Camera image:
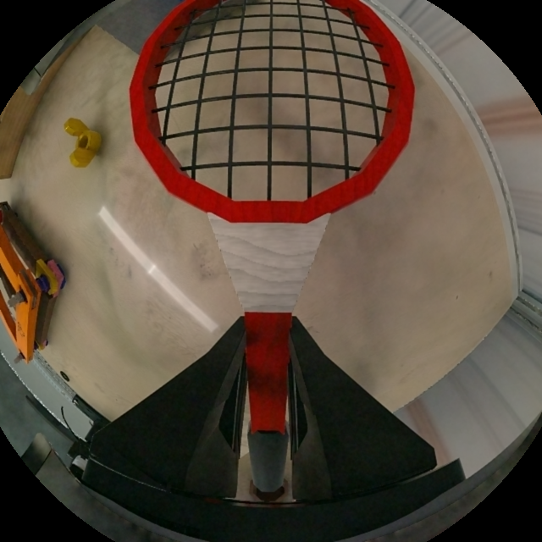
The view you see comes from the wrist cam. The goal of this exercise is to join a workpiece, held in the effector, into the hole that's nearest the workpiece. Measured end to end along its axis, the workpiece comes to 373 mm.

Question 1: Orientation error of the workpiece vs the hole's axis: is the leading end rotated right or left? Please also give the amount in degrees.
Left, 3°

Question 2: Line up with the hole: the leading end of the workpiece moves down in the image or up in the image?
Down

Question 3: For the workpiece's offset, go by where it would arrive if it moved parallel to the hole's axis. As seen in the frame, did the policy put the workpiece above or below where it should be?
Above

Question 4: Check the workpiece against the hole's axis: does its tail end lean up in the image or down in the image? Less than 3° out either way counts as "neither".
Up

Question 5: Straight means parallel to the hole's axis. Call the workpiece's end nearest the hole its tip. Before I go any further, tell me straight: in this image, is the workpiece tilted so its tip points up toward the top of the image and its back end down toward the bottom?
No

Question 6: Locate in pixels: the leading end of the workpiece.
x=268, y=480

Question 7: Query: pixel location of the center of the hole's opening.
x=268, y=488

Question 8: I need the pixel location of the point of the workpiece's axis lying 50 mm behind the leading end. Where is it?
x=268, y=455

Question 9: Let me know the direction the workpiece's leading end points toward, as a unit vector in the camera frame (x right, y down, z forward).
[-0.01, 0.98, 0.21]

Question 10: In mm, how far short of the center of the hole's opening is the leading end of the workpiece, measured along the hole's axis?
Unclear from nearly end-on: roughly 1 to 23 mm. A side view would help.

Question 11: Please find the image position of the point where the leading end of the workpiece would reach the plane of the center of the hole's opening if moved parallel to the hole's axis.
x=268, y=481
